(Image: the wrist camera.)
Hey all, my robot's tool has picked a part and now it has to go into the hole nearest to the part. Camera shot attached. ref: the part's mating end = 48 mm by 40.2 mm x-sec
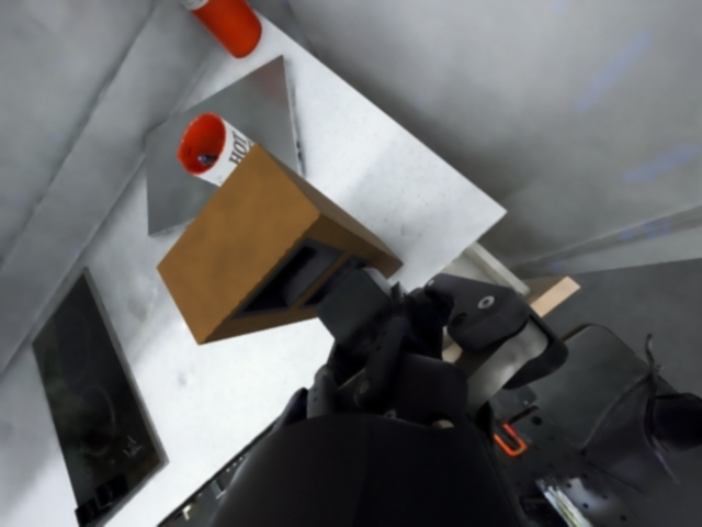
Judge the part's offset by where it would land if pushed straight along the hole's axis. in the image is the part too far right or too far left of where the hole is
too far right
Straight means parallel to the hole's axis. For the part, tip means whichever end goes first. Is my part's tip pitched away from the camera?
No.
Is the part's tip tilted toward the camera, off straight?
Yes.
